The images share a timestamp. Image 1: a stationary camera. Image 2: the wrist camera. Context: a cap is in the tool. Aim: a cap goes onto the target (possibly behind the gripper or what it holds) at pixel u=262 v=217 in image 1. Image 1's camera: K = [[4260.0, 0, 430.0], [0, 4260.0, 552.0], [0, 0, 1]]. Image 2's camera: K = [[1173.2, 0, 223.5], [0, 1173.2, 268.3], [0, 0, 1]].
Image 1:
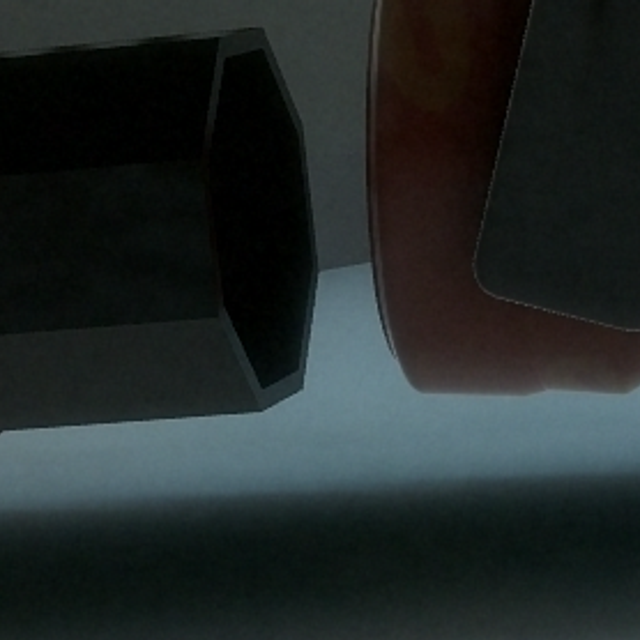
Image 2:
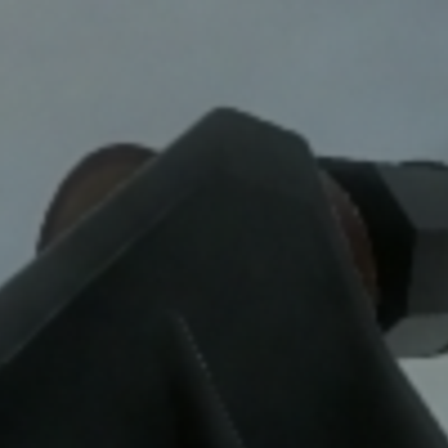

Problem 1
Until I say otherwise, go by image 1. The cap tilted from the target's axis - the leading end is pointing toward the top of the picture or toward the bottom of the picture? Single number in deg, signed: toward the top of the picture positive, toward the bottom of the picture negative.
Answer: 4.1

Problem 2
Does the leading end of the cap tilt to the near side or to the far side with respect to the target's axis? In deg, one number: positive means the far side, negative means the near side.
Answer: -6.6

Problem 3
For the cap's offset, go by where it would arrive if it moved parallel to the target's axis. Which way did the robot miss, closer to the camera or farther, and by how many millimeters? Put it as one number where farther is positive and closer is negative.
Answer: +2 mm

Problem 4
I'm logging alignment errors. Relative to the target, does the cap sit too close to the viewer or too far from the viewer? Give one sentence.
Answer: It sits too far from the viewer.

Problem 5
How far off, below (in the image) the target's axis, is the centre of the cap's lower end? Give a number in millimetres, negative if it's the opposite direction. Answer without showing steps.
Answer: -3
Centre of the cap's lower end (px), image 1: [394, 158]
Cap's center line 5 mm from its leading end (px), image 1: [468, 157]
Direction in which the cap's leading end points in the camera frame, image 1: [-0.99, 0.00, 0.13]
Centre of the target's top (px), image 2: [324, 259]
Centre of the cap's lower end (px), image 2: [281, 289]
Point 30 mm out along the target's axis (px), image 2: [157, 259]
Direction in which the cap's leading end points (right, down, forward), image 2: [0.74, -0.01, 0.67]
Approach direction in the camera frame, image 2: [0.64, -0.01, 0.76]
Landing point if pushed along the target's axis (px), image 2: [326, 288]
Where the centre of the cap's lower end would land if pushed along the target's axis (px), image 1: [265, 169]

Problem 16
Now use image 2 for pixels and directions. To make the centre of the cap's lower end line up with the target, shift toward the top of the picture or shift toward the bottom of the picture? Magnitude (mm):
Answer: Up, 4 mm

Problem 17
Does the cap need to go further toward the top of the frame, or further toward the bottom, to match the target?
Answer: Further toward the top

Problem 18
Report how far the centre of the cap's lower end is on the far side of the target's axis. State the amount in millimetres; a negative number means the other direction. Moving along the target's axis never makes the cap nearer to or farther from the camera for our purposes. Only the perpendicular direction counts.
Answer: 0
